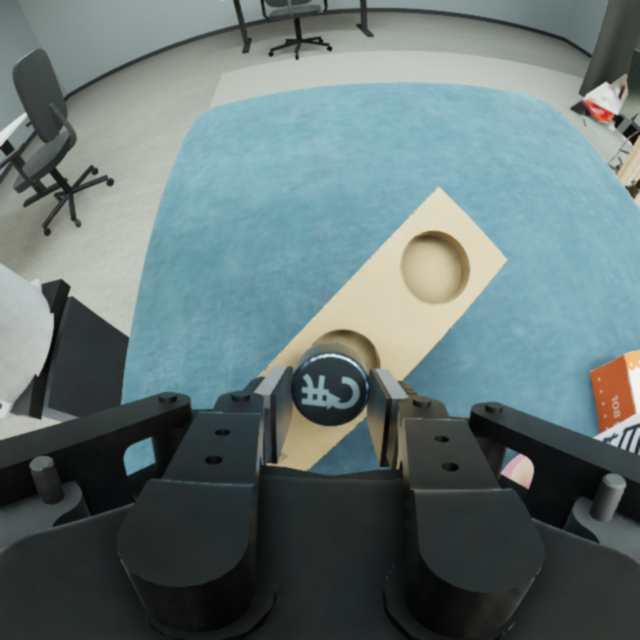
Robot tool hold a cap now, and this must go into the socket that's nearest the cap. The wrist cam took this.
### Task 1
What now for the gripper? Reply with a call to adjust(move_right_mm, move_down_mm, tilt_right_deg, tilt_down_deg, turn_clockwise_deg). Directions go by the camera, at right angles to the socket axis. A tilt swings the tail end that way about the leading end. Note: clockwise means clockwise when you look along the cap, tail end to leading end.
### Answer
adjust(5.7, -0.3, 1, -3, 0)

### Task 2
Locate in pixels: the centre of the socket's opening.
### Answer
(342, 367)

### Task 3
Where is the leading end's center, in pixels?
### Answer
(330, 377)

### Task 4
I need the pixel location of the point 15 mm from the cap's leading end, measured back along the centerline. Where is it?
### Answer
(330, 388)

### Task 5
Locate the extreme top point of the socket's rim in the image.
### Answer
(342, 329)

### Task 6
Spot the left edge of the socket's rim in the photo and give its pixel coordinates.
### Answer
(304, 367)

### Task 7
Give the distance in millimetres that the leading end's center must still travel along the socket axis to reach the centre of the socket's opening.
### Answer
Unclear when looking along the axis: roughly 9 to 25 mm. A side view would settle it.

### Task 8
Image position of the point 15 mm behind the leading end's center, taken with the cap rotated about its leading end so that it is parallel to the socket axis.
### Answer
(331, 386)

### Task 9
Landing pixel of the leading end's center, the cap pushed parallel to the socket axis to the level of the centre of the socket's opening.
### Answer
(330, 368)
